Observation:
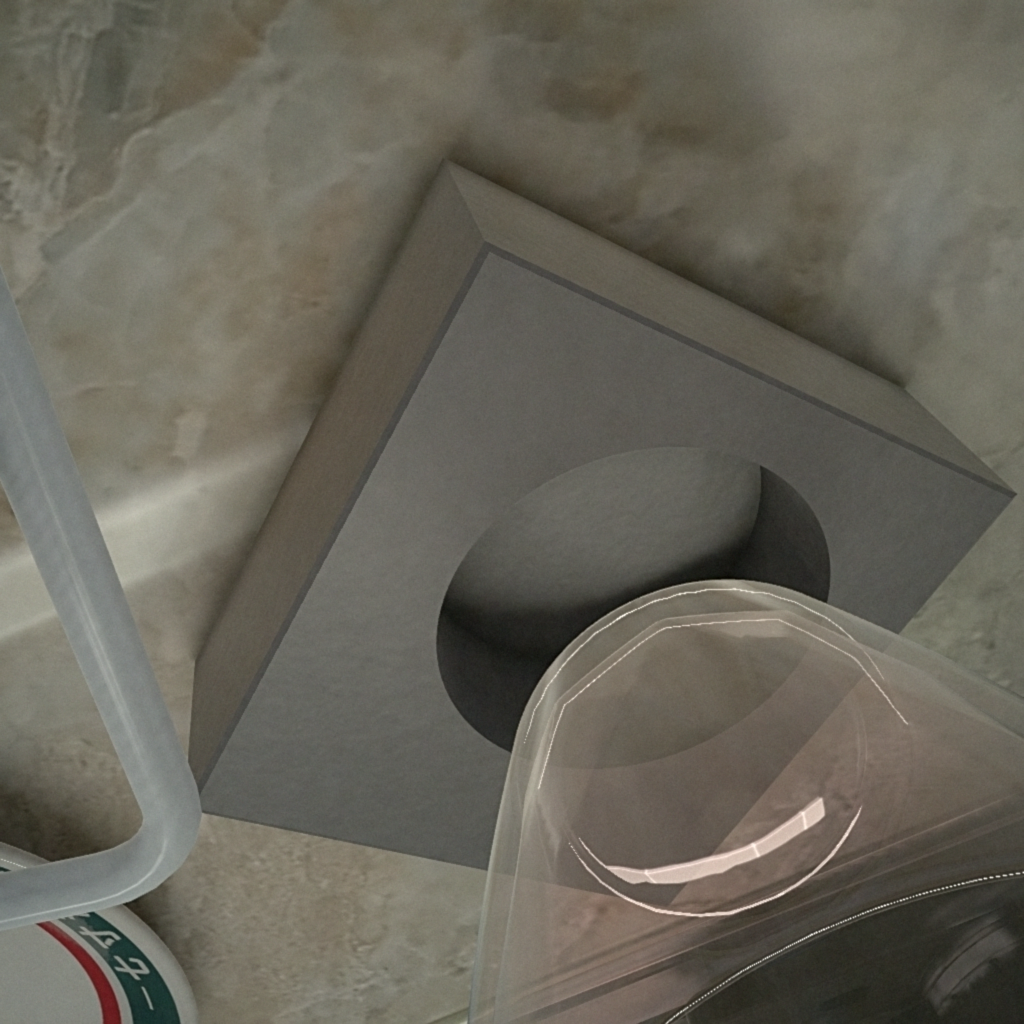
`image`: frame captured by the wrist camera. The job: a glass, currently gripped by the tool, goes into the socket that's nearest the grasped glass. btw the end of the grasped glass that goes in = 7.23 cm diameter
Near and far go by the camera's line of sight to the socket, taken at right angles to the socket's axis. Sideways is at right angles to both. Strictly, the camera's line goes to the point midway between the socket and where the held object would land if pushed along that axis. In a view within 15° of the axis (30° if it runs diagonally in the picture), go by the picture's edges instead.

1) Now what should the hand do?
Swing the glass's rear end 20° farther from the camera, pivoting on its leading end. Shift the glass 0.9 mm left and 0.5 mm farther from the camera. Then guide it straight in.
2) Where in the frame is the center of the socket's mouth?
(637, 623)
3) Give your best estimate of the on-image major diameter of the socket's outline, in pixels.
409 px
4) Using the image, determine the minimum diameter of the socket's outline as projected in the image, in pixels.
301 px
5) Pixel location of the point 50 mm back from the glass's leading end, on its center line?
(822, 984)
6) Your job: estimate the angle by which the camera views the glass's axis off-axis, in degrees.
31°
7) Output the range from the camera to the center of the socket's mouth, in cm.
19.9 cm
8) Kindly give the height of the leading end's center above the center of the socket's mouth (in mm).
36.1 mm
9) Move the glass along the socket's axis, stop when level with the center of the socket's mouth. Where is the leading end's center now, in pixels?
(641, 619)
